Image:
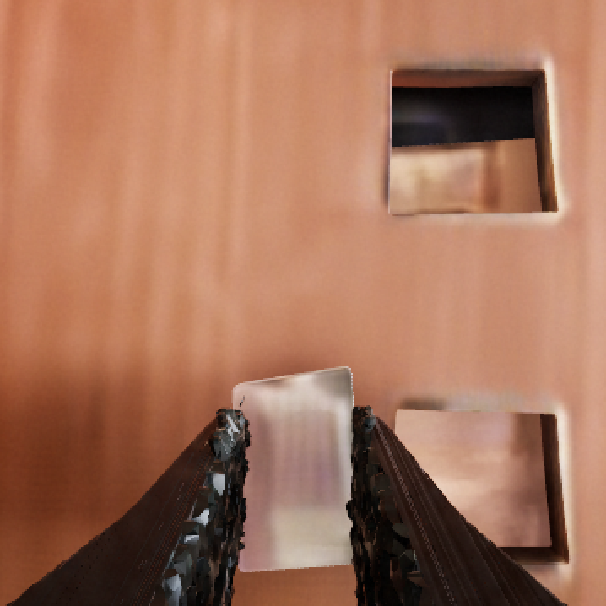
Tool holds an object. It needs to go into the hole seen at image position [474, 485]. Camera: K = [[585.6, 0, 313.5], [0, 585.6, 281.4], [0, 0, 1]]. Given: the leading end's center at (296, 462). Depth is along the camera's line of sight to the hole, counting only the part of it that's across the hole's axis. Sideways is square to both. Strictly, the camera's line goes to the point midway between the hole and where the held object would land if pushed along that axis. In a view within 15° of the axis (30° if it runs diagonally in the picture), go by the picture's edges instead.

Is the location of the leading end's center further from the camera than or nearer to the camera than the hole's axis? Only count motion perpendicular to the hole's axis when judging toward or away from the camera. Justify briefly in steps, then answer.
Leading end at (296, 462), hole at (474, 485)
Gap along the axis ≈ 12.2 mm
Pushed straight in, it lands at (299, 448)
Its miss has a component of 106.7 px nearer to the camera
Scale that way ≈ 5.0 px/mm
Offset = 106.7 / 5.0 = 21.3 mm
So: Nearer
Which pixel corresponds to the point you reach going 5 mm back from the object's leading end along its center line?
(296, 468)
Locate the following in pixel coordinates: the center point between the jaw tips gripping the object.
(298, 439)
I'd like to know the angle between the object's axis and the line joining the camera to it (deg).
12°
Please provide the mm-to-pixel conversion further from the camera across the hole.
5.1
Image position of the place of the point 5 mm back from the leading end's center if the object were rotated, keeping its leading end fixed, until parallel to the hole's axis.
(295, 469)
